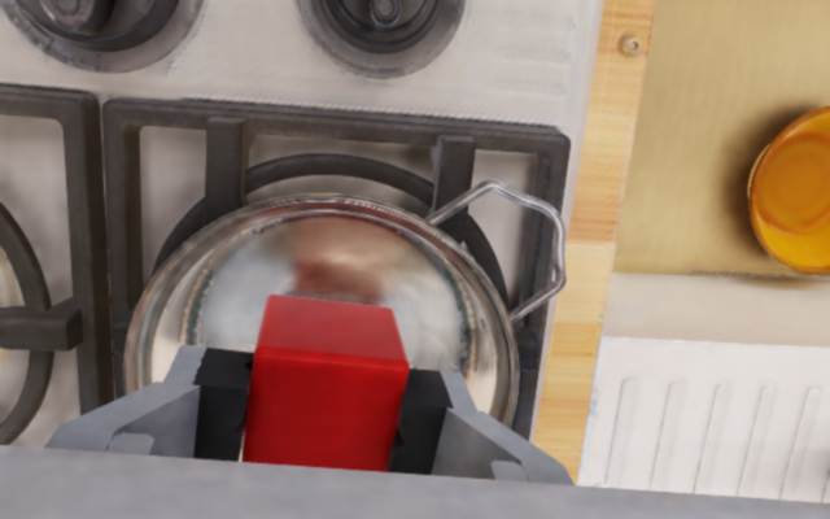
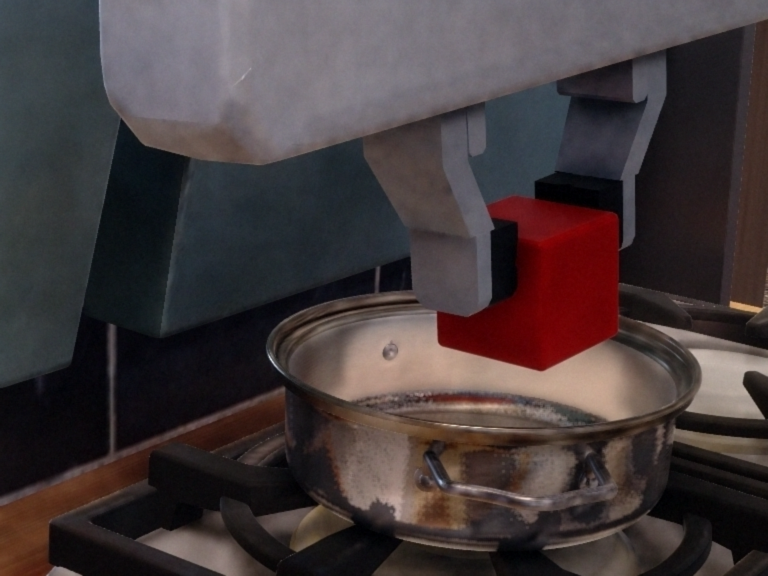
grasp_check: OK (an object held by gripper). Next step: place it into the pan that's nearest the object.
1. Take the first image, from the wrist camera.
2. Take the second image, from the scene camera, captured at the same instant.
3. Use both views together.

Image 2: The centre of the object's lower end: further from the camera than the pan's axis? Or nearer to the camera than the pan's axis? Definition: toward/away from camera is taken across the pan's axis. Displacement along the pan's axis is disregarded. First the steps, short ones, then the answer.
Image 2: leading end at (528, 341), pan at (483, 351)
Image 1: leading end at (323, 355), pan at (326, 388)
Let g be the gap along the axis, d the offset away from image 2's camera, and s the offset to the right in image 2
s ≈ 9.9 mm
In image 2 it looks 3.0 mm out along the axis: 0.95 g + 0.31 d = 3.0
In image 1 it looks -1.8 mm across the axis (right is positive): -0.81 d - 0.58 s = -1.8
Solving: g = 4.7 mm, d = -4.9 mm
So: Nearer

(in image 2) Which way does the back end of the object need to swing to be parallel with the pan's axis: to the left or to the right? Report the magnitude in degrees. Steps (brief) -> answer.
Leading end at (528, 341)
20 mm back along its center line: (526, 256)
If it were straight, that would be at (535, 255)
The difference has a component of 8.4 px to the left
At about 4.56 px/mm, that's 8.4 / 4.56 = 1.8 mm
Its back end leans asin(1.8 / 20) = 5° that way, so its leading end points to the right
So: Right, 5°

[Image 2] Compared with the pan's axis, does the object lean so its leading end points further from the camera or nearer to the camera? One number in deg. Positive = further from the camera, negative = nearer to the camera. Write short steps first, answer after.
Leading end at (528, 341)
20 mm back along its center line: (526, 256)
If it were straight, that would be at (535, 255)
The difference has a component of 1.0 px nearer to the camera
At about 1.15 px/mm, that's 1.0 / 1.15 = 0.9 mm
Its back end leans asin(0.9 / 20) = 3° that way, so its leading end points further from the camera
So: +3

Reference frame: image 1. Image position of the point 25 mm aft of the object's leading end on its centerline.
(324, 413)

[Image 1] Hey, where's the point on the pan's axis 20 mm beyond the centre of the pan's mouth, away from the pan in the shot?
(319, 430)

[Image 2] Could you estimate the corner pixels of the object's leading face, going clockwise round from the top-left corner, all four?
(434, 347), (514, 311), (620, 335), (542, 375)

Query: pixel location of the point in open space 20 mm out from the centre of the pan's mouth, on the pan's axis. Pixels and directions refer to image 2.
(489, 267)

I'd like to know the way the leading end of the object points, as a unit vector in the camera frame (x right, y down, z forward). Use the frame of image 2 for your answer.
[0.04, 0.95, 0.31]

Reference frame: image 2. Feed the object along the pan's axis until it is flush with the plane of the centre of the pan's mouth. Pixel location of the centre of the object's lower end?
(526, 361)

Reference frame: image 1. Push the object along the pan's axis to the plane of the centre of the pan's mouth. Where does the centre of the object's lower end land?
(324, 348)

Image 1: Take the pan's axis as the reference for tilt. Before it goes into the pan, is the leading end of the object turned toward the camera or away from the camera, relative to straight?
toward
